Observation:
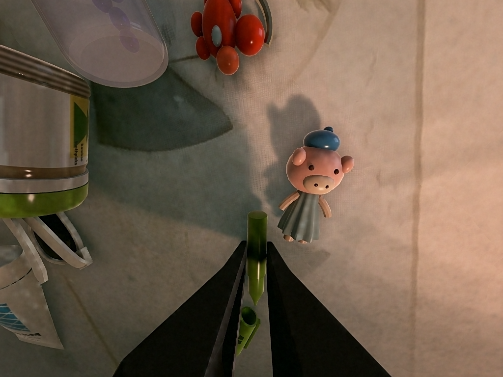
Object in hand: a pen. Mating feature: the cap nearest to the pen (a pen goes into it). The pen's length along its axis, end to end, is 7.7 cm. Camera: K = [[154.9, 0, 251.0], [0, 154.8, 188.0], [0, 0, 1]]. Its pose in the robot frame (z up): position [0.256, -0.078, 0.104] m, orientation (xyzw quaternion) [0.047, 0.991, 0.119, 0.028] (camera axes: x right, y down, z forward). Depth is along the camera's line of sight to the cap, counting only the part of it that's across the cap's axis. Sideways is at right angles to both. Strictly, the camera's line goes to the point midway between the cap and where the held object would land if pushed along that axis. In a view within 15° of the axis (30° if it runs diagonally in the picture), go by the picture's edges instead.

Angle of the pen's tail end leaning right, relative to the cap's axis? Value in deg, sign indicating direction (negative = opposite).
-20

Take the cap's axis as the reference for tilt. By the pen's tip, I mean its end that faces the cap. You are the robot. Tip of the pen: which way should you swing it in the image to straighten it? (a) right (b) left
b

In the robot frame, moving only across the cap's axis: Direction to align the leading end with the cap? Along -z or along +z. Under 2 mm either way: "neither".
neither

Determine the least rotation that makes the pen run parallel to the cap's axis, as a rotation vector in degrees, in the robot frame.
[0, 0, -22]

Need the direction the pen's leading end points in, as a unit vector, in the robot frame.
[0.11, 0.99, 0.00]

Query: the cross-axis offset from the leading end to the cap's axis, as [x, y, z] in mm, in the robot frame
[0.2, -0.1, -0.1]

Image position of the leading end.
[255, 305]

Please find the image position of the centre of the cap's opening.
[249, 316]

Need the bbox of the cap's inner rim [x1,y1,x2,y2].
[241, 307, 256, 325]

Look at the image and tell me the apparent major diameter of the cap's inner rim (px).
18 px

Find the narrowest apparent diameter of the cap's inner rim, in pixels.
13 px

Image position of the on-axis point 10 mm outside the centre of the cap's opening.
[253, 307]

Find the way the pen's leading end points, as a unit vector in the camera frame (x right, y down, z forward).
[-0.01, 0.97, 0.24]

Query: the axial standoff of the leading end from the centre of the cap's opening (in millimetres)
13 mm

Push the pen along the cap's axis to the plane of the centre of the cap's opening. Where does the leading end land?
[249, 316]

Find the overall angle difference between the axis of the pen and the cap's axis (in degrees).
22 deg
